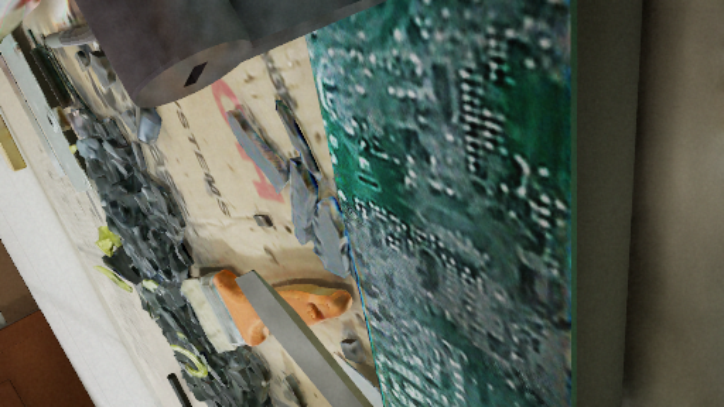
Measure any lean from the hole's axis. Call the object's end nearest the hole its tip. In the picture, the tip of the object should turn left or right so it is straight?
right
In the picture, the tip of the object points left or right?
left
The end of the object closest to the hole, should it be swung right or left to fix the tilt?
It should be swung right.
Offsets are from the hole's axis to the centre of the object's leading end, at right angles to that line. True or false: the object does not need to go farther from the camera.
True
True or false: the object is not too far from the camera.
False
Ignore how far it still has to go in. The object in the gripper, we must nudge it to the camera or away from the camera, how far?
To the camera, 7.4 mm.
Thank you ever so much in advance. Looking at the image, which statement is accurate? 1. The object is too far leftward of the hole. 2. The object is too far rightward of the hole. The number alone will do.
1
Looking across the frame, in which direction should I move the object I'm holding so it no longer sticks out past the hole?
To the right.
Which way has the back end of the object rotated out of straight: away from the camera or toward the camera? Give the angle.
Away from the camera, 8°
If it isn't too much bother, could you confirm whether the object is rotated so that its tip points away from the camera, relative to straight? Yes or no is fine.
No
